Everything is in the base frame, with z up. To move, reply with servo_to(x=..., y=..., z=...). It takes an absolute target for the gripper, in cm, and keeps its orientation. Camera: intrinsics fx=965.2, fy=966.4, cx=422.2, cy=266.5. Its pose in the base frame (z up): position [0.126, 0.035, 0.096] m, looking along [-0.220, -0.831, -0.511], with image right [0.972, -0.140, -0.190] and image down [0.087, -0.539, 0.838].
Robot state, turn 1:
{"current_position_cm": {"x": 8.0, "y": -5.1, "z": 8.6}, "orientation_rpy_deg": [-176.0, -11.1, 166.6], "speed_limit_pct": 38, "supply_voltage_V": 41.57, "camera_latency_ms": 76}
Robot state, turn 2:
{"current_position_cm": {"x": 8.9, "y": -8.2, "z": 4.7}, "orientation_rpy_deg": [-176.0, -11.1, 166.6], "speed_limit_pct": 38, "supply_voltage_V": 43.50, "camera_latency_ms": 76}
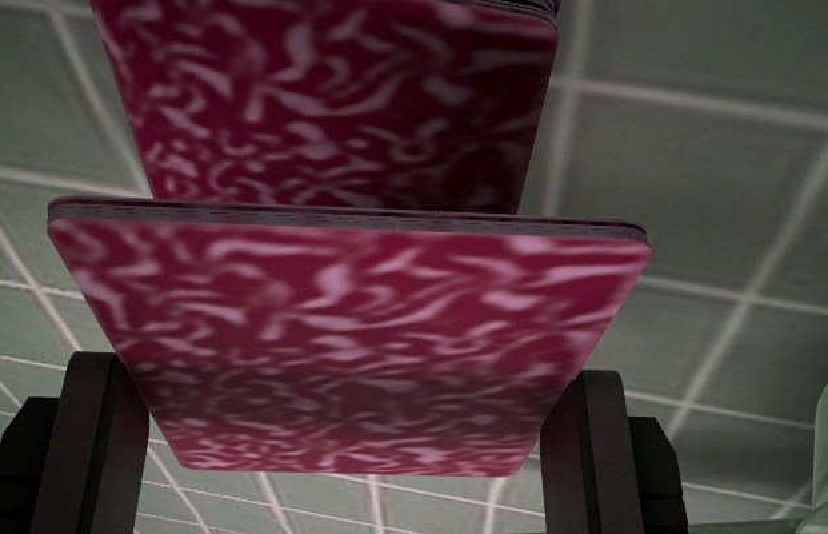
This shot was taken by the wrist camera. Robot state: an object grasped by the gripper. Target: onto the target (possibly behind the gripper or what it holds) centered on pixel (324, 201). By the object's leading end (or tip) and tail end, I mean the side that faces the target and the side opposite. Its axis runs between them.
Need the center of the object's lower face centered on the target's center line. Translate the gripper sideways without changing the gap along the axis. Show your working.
Now at {"x": 8.9, "y": -8.2, "z": 4.7}
Move by {"x": -1.0, "y": 0.0, "z": 0.0}
x: 8.9 - 1.0 = 7.9
y: -8.2 + 0.0 = -8.2
z: 4.7 + 0.0 = 4.7
Answer: servo_to(x=7.9, y=-8.2, z=4.7)
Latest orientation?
[-176.0, -11.1, 166.6]
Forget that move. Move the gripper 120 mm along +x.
servo_to(x=20.9, y=-8.2, z=4.7)
